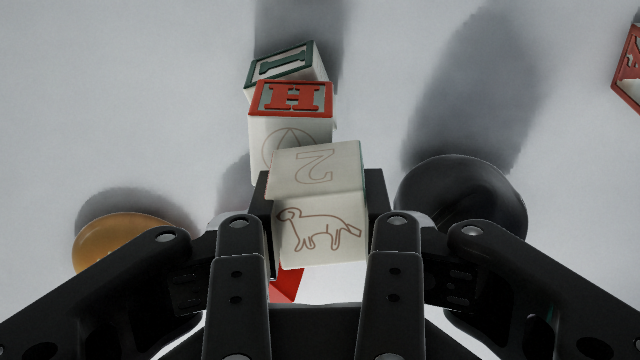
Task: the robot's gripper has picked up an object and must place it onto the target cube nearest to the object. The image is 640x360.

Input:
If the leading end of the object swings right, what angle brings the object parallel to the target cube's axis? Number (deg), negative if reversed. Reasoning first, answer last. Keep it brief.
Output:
Leading end at (322, 178)
30 mm back along its center line: (320, 230)
If it were straight, that would be at (321, 232)
The difference has a component of 0.3 px left
At about 3.18 px/mm, that's 0.3 / 3.18 = 0.1 mm
Its back end leans asin(0.1 / 30) = 0° that way
Answer: 0
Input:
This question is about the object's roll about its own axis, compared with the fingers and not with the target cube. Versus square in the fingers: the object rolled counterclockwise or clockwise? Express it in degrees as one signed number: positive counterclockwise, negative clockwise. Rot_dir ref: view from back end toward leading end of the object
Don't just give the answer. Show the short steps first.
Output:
Across its leading end, its midline runs from (280, 183) to (364, 173)
Square in the fingers, that would run from (279, 179) to (365, 177)
So it's rolled about 7° counterclockwise
Answer: 7
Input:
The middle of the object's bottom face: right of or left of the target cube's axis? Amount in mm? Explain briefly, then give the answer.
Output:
Leading end at (322, 178), target cube at (290, 153)
Gap along the axis ≈ 3.8 mm
Pushed straight on, it lands at (322, 172)
Its miss has a component of 33.3 px right
Scale that way ≈ 2.75 px/mm
Offset = 33.3 / 2.75 = 12.1 mm
Answer: right, 12.1 mm
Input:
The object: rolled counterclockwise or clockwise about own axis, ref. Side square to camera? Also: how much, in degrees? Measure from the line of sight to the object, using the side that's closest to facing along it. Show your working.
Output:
Across its leading end, its midline runs from (280, 183) to (364, 173)
Square to the camera, that would run from (279, 177) to (365, 179)
So it's rolled about 10° counterclockwise
Answer: counterclockwise, 10°
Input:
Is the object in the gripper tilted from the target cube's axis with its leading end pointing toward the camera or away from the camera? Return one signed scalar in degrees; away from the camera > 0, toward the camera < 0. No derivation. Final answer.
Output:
1
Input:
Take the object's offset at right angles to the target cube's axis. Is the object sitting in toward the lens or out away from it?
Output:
out
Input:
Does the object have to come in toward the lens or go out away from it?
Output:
in
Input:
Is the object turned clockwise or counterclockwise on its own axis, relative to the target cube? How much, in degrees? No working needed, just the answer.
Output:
counterclockwise, 10°
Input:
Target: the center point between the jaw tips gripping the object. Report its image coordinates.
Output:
(322, 195)
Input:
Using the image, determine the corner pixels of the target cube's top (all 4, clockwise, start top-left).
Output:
(246, 114), (333, 116), (330, 190), (251, 187)
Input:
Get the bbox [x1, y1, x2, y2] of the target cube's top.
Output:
[246, 114, 333, 190]
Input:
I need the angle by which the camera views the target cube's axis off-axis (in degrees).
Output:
32°
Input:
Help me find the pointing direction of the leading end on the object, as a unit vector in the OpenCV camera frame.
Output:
[0.02, -0.54, 0.84]
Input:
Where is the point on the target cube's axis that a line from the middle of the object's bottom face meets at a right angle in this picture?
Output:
(289, 159)
